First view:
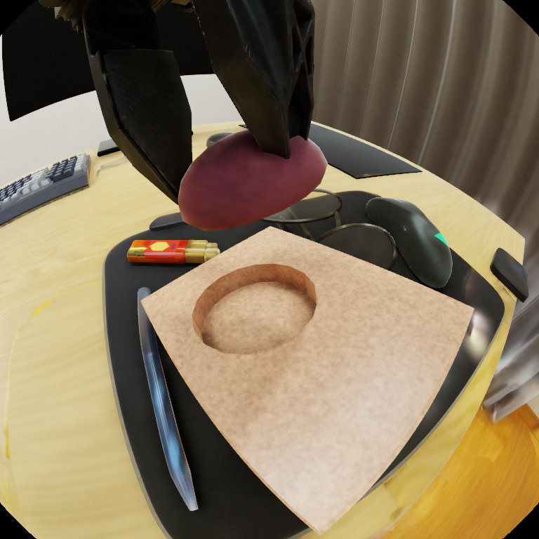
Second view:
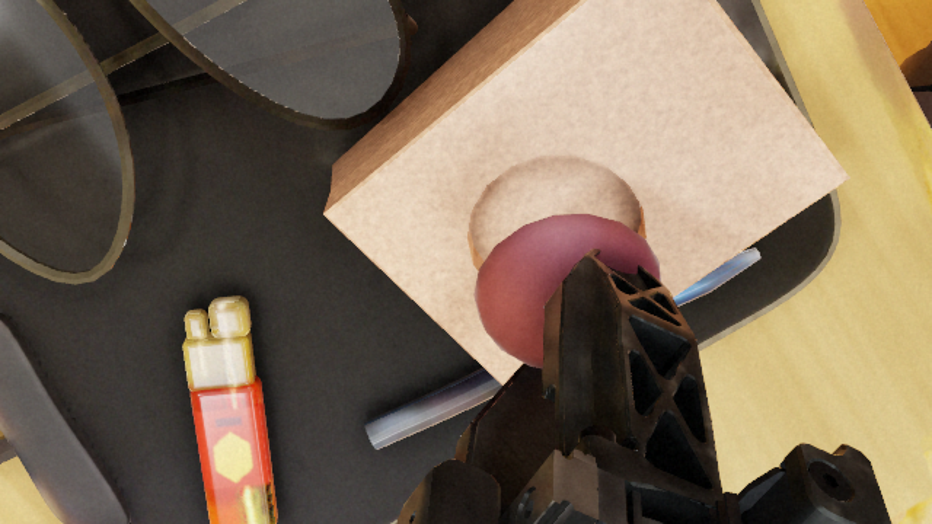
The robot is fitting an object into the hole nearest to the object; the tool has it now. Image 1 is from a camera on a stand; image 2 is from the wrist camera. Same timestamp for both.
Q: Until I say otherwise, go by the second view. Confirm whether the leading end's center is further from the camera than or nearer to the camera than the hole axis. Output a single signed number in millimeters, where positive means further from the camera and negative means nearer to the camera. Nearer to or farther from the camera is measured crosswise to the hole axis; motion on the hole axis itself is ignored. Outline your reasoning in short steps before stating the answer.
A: The second view: leading end at [566, 283], hole at [556, 237]
The first view: leading end at [254, 190], hole at [252, 301]
Let g be the gap along the axis, d the offset away from the second view's camera, and s the offset to the right in the second view
s ≈ 1.0 mm
In the second view it looks 10.1 mm out along the axis: 0.47 g + 0.88 d = 10.1
In the first view it looks 27.2 mm out along the axis: 0.76 g + 0.08 d - 0.65 s = 27.2
Solving: g = 37.5 mm, d = -8.6 mm
=> -8.6
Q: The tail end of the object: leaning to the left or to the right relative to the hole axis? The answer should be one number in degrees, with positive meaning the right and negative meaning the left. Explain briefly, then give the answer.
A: Leading end at [566, 283]
10 mm back along its center line: [572, 314]
If it were straight, that would be at [569, 308]
The difference has a component of 2.5 px to the right
At about 4.9 px/mm, that's 2.5 / 4.9 = 0.5 mm
Its tail end leans asin(0.5 / 10) = 3° that way, so its leading end points to the left
=> +3
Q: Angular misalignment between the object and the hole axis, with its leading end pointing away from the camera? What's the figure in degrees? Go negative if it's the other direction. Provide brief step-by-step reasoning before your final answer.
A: If it were straight, the object would be seen about 31° from end-on
It's seen about 40° from end-on
Its tail end leans 40 - 31 = 9° further from the camera, so its leading end points nearer to the camera
=> -9
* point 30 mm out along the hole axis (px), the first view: [228, 222]
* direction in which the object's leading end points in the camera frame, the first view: [0.32, 0.73, 0.60]
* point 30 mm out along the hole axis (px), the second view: [563, 300]
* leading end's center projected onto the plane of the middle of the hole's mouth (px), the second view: [557, 205]
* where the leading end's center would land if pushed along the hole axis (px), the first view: [278, 297]
